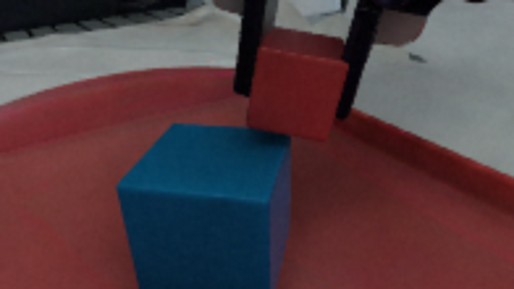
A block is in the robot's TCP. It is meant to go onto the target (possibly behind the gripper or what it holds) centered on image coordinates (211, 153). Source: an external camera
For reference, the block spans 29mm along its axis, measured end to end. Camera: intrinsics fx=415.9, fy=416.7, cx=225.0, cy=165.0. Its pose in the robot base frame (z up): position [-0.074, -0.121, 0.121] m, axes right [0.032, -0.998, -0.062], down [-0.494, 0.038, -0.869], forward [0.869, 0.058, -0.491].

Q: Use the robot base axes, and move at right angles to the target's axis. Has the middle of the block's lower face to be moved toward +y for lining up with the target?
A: yes

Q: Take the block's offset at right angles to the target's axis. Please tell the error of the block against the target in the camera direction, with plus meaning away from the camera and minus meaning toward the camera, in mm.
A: +17.4 mm

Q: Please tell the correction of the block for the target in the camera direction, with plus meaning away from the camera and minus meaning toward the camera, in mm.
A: -17.4 mm

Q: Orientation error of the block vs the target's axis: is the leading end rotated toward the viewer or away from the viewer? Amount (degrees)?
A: away, 3.8°

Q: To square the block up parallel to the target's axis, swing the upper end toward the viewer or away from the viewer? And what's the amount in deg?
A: away, 3.8°

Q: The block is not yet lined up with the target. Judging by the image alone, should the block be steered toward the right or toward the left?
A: Toward the left

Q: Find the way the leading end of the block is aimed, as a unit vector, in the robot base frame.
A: [0.07, 0.19, -0.98]

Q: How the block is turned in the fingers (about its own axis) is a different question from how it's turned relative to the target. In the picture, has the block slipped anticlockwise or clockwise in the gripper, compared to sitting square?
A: anticlockwise

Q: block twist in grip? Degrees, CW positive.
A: -8.0°

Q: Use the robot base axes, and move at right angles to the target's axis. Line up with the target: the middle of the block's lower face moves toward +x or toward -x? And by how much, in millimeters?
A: -x, 17.3 mm

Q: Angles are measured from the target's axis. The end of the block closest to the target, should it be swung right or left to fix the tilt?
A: It should be swung right.

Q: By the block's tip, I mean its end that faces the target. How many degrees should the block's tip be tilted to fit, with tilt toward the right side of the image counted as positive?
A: 10.8°

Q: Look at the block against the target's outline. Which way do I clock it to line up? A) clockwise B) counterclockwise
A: A

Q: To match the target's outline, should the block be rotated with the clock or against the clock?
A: with

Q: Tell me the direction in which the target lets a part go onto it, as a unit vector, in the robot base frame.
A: [0.00, 0.00, -1.00]

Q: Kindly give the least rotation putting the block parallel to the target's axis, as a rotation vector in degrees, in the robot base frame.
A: [-11, 4, 0]

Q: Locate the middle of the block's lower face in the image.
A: (287, 118)

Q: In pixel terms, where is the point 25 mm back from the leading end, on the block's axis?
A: (302, 53)

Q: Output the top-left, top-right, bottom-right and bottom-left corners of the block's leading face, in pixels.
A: (253, 96), (324, 109), (326, 144), (244, 128)

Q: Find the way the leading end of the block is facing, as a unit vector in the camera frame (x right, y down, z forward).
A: [-0.12, 0.83, 0.55]

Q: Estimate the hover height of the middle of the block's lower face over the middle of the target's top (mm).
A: 4.7 mm

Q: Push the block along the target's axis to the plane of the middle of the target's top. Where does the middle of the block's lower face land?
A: (287, 129)

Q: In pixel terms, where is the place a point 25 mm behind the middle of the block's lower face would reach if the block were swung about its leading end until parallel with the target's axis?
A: (288, 51)
